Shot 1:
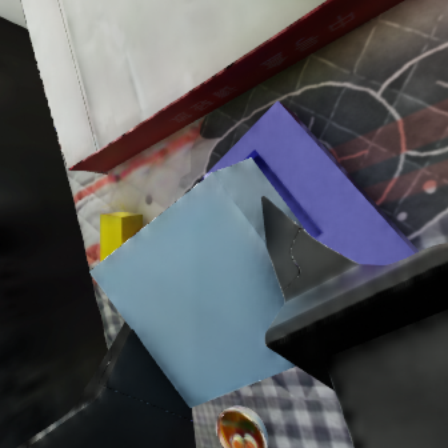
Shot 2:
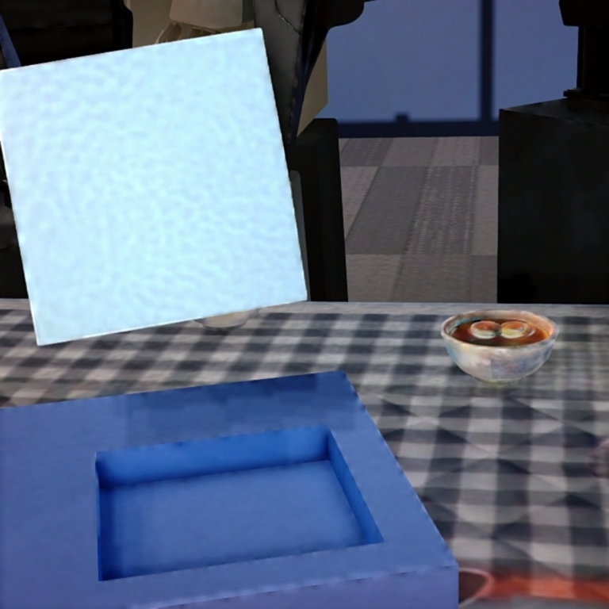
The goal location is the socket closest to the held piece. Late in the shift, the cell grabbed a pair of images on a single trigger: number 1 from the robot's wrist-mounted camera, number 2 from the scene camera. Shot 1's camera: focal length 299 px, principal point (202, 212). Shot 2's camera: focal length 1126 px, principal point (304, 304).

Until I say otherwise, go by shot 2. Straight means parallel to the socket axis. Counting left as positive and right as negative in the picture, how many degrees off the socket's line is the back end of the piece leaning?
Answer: 5°
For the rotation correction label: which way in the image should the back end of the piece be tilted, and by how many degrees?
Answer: Right, 5°
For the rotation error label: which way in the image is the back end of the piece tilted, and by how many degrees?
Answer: Left, 5°
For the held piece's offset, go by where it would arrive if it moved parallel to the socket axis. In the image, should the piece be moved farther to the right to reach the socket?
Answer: Yes
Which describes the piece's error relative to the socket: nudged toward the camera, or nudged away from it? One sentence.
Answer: It's nudged away from the camera.
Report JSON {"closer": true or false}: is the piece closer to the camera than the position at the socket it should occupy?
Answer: {"closer": false}
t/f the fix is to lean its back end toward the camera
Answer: true
